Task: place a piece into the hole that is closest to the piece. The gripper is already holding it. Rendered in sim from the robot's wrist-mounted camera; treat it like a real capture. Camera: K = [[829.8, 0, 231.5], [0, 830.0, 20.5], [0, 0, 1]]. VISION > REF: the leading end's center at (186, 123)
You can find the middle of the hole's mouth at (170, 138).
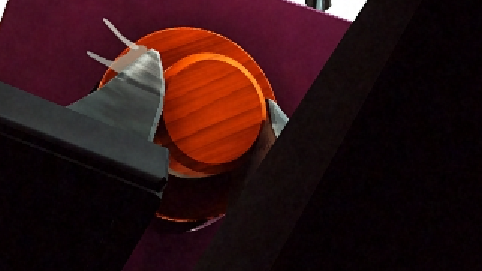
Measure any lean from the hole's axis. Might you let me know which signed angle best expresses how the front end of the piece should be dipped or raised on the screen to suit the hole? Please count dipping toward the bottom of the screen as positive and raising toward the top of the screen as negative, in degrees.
+2°

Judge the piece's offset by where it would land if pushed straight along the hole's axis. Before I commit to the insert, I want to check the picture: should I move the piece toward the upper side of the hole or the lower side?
Move it toward the lower side in the picture.

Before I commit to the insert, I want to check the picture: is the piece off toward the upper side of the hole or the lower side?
It's off toward the upper side in the picture.

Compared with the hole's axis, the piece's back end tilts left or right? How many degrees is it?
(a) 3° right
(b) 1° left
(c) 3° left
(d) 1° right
a

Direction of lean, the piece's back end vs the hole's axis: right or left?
Right
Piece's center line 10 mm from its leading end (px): (202, 115)
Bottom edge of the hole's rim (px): (168, 233)
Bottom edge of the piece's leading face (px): (183, 221)
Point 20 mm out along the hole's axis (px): (195, 121)
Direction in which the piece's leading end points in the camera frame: [-0.34, 0.25, 0.91]
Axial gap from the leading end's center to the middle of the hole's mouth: 10.1 mm
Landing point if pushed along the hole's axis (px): (174, 132)
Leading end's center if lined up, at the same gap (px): (182, 130)
